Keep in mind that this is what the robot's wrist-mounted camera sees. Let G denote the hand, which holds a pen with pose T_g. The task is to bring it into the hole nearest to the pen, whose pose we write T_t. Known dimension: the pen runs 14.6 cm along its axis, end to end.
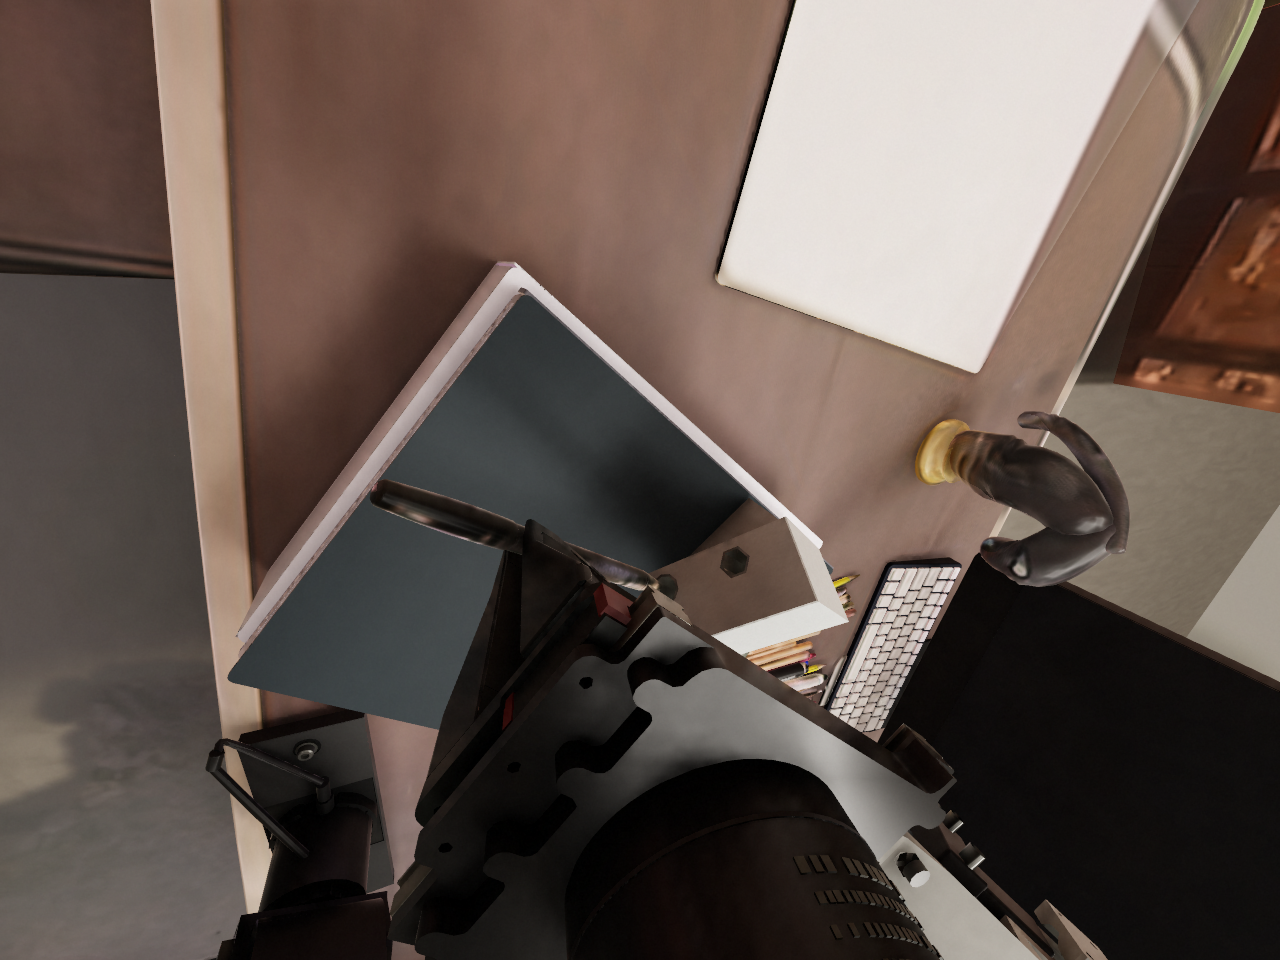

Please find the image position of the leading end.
(658, 586)
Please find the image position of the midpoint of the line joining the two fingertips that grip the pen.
(548, 552)
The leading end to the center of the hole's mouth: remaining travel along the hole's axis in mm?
3 mm
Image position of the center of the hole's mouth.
(664, 589)
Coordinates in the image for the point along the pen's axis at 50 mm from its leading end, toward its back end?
(597, 565)
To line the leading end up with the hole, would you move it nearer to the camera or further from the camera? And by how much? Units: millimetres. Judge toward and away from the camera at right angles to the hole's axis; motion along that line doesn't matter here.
Nearer, 2 mm
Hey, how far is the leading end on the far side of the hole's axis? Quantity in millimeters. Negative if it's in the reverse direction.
2
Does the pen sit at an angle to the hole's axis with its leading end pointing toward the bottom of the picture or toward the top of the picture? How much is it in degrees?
Up, 1 degree
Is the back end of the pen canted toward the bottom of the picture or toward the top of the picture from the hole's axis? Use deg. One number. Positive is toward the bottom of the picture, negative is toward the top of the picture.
1
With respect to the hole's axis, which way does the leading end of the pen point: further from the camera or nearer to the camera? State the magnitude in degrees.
Further, 1 degree
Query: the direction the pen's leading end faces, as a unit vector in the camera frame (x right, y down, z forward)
[0.55, 0.35, 0.76]
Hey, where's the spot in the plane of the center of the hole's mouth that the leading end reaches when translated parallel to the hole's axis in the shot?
(661, 587)
